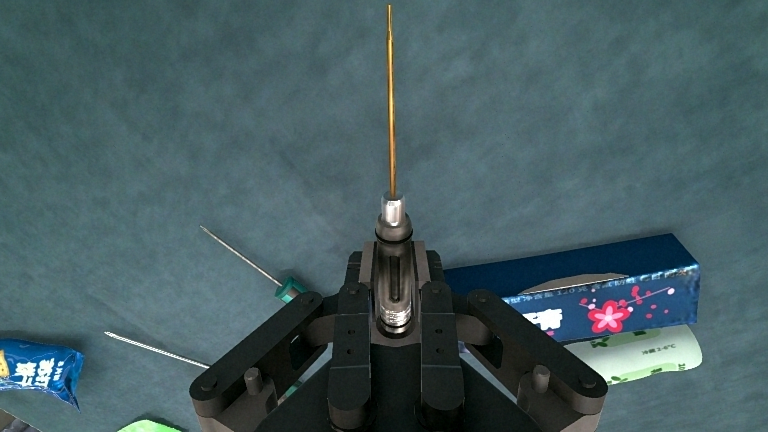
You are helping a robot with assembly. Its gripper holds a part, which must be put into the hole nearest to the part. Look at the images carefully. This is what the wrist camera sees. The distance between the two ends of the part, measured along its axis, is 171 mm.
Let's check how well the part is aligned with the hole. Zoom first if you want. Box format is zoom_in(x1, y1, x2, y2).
zoom_in(320, 220, 460, 360)
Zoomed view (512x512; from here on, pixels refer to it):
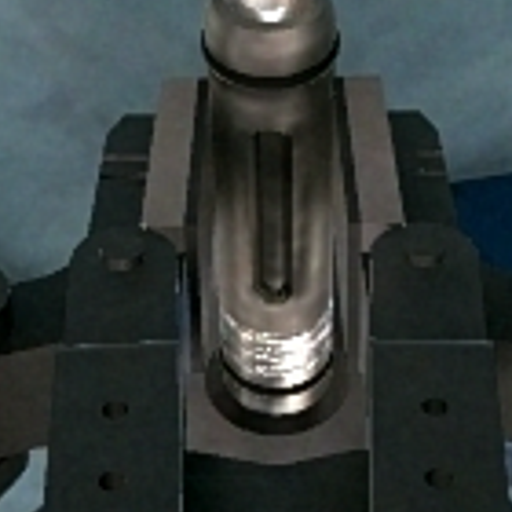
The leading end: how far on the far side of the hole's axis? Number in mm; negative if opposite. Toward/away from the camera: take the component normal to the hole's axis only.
-0.6
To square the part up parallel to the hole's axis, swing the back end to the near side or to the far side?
Far side
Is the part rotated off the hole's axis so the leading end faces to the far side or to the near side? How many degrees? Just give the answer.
3° to the far side
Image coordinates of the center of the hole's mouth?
(277, 377)
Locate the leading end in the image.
(277, 375)
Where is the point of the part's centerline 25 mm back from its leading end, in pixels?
(275, 268)
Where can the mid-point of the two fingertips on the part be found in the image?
(272, 161)
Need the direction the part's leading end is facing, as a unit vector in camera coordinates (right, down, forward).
[0.03, 0.80, 0.60]
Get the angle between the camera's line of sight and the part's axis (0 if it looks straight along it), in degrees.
39
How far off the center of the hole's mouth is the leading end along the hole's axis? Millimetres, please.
1.1 mm
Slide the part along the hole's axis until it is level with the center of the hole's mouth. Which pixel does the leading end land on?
(277, 380)
